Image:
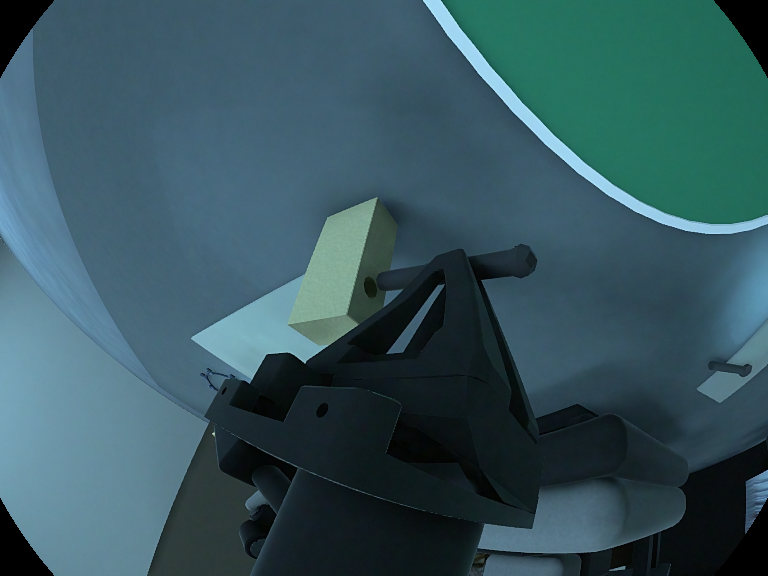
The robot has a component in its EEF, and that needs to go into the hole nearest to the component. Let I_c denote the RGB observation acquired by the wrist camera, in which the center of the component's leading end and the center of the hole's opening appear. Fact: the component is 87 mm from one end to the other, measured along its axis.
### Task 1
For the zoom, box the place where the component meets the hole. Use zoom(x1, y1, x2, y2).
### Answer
zoom(350, 240, 450, 340)
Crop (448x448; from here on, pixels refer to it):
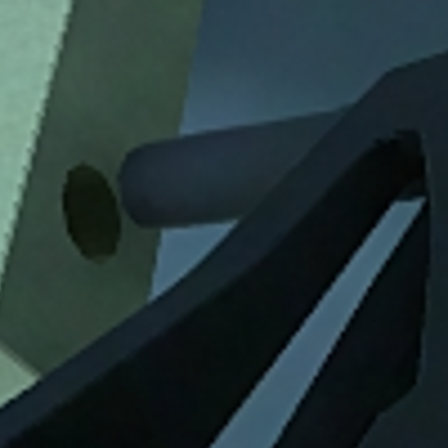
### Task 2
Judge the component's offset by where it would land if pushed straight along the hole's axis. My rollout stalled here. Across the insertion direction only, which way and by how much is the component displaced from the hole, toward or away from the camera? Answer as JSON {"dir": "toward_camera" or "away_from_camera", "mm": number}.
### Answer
{"dir": "away_from_camera", "mm": 2.0}
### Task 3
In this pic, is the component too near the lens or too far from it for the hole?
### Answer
Too far
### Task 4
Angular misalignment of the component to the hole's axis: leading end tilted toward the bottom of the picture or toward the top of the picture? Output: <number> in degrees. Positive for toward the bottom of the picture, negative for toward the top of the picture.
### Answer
-3
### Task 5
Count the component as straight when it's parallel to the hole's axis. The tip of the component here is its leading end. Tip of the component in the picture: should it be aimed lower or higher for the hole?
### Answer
lower
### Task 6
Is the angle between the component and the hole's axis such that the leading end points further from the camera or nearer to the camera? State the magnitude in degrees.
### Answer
17 deg further
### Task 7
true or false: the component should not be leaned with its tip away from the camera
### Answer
true
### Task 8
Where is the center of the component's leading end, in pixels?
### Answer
(150, 186)
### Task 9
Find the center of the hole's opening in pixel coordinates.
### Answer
(92, 213)
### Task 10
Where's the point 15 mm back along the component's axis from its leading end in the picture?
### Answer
(237, 173)
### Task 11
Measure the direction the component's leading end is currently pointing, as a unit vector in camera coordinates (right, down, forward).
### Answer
[-0.68, 0.09, 0.73]
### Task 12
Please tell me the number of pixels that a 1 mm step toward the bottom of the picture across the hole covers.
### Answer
7.9
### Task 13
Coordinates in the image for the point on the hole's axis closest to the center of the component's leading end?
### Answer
(145, 201)
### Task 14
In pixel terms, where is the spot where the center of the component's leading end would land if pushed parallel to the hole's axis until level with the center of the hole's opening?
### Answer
(97, 199)
